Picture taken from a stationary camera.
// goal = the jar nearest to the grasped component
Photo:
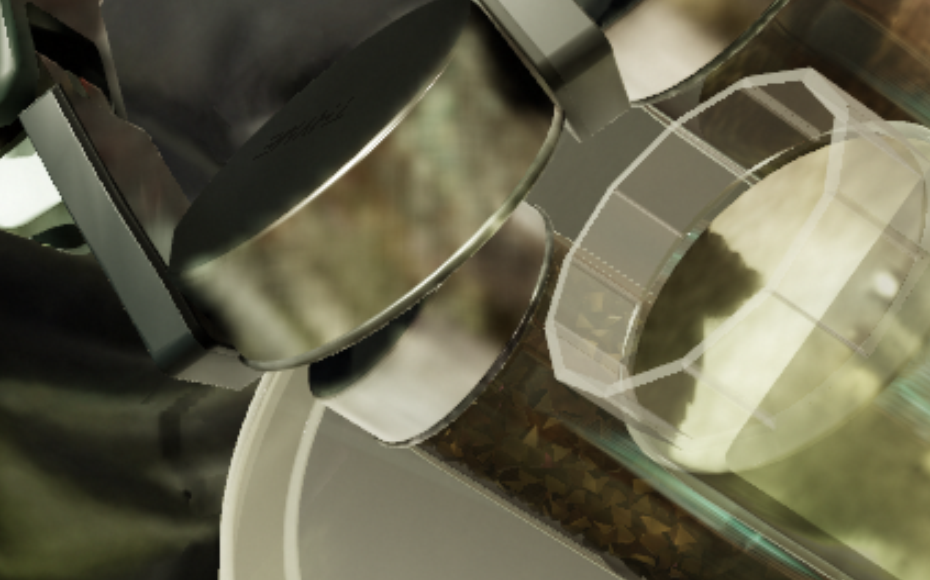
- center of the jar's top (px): [676, 230]
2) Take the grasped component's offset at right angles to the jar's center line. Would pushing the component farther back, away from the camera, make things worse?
Yes
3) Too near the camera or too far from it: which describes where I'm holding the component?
Too far from it.
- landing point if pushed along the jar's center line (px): [539, 321]
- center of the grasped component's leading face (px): [390, 224]
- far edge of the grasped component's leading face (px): [352, 183]
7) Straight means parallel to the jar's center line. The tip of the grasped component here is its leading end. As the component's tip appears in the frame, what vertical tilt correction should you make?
Tip tilted up
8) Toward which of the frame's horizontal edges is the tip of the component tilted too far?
Toward the bottom edge
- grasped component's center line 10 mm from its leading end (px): [331, 158]
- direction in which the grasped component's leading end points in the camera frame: [0.68, 0.70, 0.22]
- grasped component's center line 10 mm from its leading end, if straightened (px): [315, 175]
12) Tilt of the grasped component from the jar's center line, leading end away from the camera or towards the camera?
away
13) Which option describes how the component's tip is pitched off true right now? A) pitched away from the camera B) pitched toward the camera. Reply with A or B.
A
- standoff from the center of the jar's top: 20.7 mm
